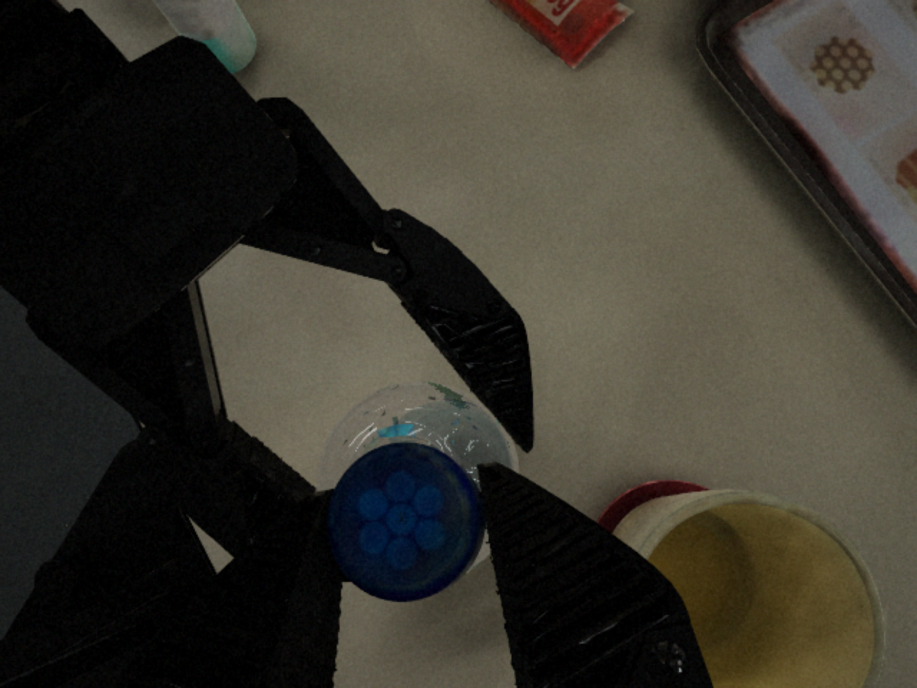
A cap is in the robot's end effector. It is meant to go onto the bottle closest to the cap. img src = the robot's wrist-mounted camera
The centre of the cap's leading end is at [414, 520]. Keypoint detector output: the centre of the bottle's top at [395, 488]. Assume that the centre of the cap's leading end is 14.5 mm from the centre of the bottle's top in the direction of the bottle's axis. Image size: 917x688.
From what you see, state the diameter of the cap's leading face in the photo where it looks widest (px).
149

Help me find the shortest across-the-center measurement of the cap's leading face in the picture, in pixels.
141

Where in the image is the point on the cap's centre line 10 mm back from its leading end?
[406, 519]

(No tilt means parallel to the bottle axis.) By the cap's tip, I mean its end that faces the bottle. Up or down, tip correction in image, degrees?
Up 6°

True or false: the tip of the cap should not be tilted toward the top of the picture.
False

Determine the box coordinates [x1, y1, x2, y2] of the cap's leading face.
[344, 448, 485, 596]

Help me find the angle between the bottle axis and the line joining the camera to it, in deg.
10

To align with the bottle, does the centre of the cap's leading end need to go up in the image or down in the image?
Up

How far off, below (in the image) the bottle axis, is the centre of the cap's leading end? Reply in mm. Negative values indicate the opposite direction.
6

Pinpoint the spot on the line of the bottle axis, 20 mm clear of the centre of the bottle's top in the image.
[379, 492]

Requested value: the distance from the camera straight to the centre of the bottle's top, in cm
16.1 cm

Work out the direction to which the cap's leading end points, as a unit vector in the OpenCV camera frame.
[0.09, 0.27, 0.96]

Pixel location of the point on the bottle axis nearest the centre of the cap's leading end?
[384, 491]

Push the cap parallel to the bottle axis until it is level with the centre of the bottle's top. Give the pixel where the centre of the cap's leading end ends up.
[422, 514]
